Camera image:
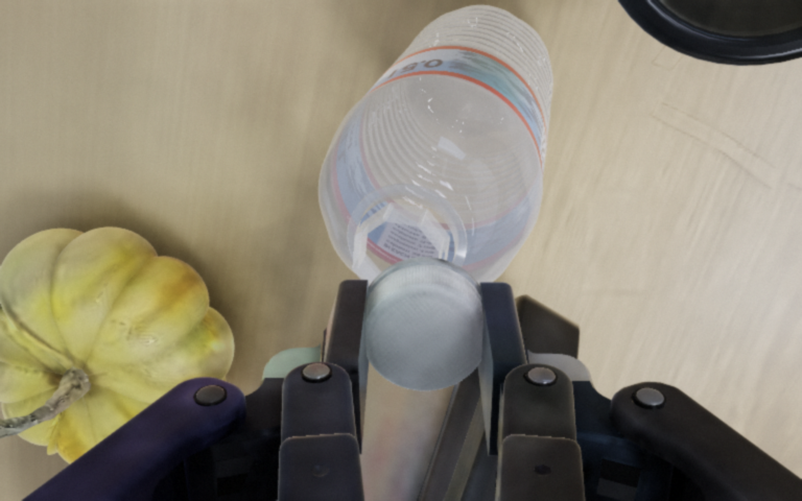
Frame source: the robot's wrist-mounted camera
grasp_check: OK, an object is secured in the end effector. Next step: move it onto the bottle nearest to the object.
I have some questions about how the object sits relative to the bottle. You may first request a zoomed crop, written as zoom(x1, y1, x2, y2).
zoom(310, 160, 550, 400)
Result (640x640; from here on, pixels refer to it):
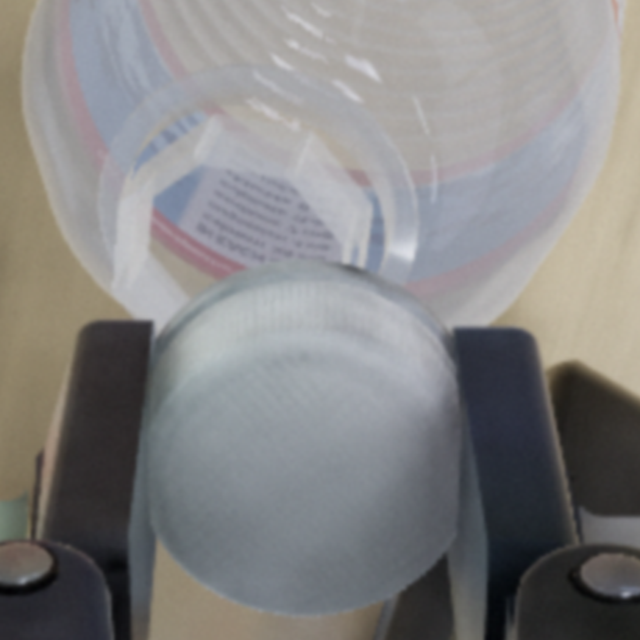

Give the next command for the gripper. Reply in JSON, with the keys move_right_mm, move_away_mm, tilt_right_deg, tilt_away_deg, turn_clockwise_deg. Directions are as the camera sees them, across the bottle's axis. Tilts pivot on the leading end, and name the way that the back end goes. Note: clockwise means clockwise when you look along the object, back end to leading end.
{"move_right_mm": -10.3, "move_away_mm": -4.8, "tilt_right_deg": -10, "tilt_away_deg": 4, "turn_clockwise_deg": 0}
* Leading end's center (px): (304, 408)
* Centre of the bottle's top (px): (233, 268)
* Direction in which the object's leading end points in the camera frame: [0.01, -0.42, 0.91]
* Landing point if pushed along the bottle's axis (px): (322, 353)
